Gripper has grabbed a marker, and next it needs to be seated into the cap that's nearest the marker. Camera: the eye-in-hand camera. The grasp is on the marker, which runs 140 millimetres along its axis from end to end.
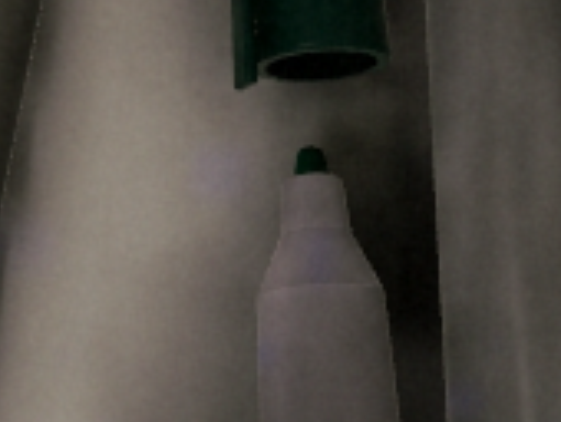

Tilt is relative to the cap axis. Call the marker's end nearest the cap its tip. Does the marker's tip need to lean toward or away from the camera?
It needs to lean toward the camera.

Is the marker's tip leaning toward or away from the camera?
It's leaning away from the camera.

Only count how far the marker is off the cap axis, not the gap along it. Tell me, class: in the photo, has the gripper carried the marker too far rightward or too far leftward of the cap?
It has carried it too far leftward.
